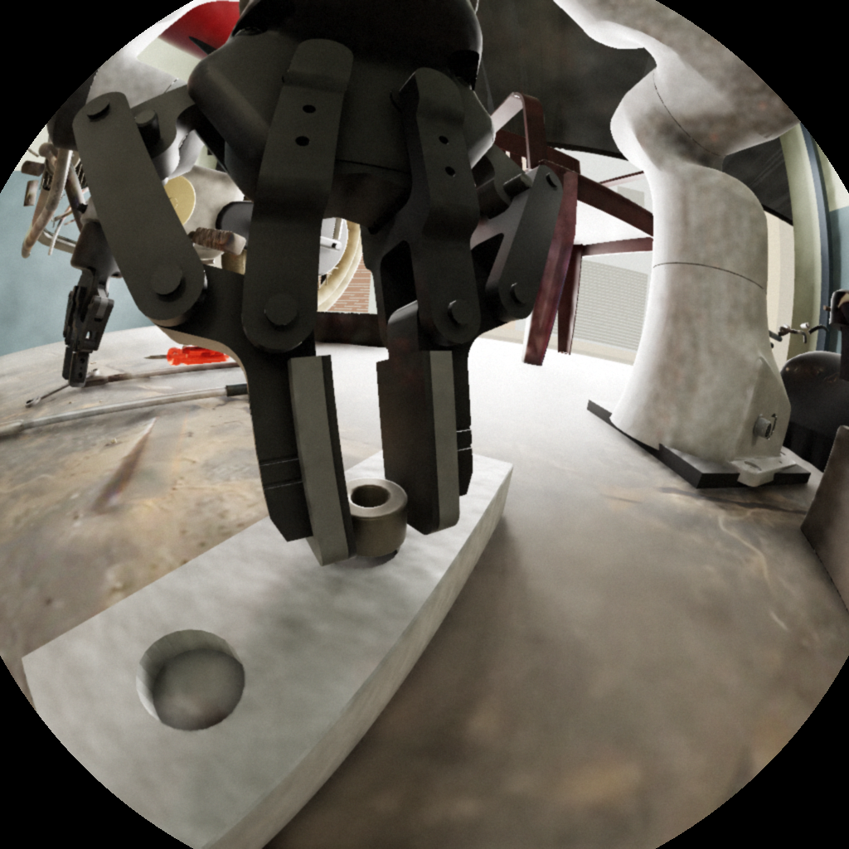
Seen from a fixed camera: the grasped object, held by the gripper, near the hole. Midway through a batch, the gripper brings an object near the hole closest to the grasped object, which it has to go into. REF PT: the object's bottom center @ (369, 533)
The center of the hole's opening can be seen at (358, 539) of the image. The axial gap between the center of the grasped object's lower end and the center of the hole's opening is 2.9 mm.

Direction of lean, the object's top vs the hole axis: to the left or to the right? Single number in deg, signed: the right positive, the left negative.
-2
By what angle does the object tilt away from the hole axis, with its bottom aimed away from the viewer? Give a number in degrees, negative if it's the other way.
1
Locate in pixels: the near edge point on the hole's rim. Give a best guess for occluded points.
(358, 568)
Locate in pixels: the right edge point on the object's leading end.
(406, 532)
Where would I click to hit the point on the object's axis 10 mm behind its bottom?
(369, 498)
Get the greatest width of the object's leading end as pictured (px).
73 px
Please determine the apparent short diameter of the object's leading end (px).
46 px
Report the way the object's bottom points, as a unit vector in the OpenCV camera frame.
[-0.07, 0.93, 0.35]
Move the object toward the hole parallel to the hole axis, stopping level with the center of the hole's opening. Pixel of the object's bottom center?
(369, 543)
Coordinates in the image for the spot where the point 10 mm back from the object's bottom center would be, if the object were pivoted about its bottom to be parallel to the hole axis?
(370, 497)
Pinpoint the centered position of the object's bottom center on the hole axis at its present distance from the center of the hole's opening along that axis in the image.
(358, 530)
